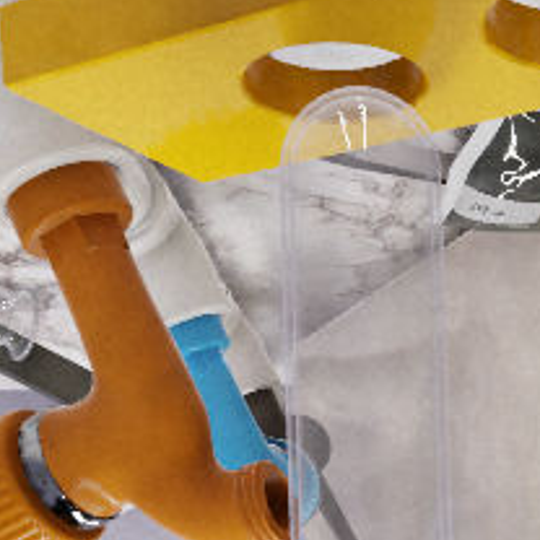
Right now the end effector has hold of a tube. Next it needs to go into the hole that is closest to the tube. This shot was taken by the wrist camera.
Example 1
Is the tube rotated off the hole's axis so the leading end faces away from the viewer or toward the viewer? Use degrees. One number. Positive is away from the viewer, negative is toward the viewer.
1
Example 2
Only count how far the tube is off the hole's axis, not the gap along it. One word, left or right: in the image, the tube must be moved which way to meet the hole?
left
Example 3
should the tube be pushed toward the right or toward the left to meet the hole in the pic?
toward the left
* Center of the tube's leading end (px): x=358, y=93
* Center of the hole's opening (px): x=335, y=86
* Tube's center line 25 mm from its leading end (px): x=364, y=300
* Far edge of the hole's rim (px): x=336, y=123
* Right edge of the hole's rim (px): x=426, y=86
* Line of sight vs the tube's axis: 66°
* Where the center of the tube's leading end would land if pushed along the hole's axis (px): x=358, y=86
